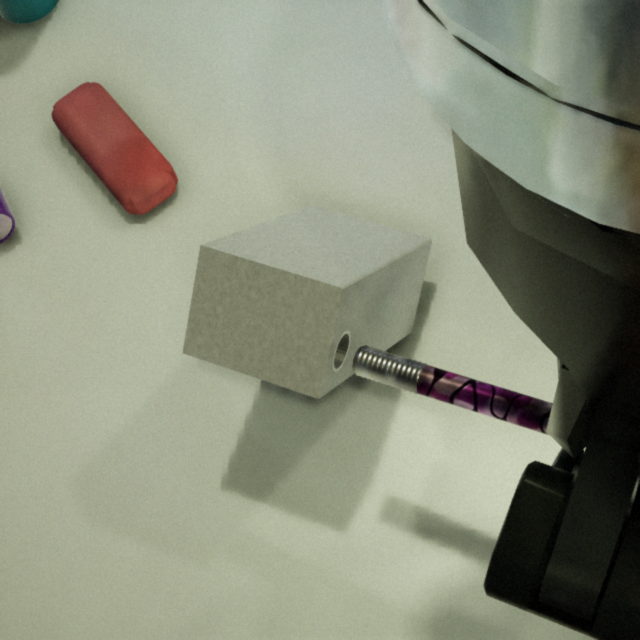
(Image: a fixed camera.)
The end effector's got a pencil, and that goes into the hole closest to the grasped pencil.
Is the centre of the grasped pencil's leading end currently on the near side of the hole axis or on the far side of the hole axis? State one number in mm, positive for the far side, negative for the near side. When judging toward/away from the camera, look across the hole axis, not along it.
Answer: -5
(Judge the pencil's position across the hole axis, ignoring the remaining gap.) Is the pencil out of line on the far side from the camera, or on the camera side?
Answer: On the camera side, 5 mm.
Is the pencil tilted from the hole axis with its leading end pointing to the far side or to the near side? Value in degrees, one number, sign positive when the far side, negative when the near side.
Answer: 5
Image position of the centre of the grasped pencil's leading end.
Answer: (358, 359)
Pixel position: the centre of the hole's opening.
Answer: (341, 351)
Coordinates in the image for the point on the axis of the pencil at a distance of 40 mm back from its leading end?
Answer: (500, 403)
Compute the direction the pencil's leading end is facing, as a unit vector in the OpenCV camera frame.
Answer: [-0.88, -0.27, 0.39]
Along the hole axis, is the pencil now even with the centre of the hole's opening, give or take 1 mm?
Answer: no
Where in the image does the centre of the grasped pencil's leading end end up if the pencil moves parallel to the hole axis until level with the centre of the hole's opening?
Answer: (335, 352)
